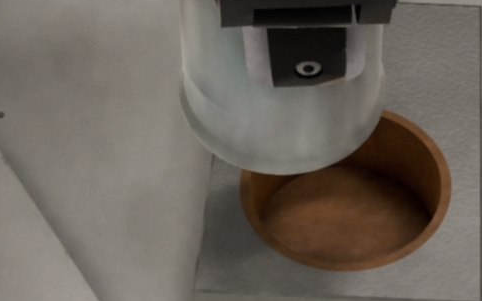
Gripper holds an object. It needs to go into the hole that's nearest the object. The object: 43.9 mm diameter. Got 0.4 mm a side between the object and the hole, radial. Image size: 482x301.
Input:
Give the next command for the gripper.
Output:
Swing the object's top 4.7 degrees farther from the camera, pivoting on its lower end. Move the object 13.4 mm right and 0.8 mm farther from the camera. Then guide it straight in.
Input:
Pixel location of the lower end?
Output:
(282, 91)
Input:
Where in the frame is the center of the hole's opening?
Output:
(345, 183)
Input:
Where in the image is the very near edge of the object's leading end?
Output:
(283, 177)
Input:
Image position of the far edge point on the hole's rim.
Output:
(342, 110)
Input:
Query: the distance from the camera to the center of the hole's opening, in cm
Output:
32.8 cm
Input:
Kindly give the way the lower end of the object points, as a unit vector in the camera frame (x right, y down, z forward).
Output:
[-0.05, 0.55, 0.83]
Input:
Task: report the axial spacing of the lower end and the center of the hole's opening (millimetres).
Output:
33.9 mm
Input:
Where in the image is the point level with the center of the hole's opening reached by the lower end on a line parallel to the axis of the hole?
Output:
(288, 187)
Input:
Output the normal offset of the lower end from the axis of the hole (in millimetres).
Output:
13.5 mm
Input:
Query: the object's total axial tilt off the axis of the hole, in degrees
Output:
5.0 degrees
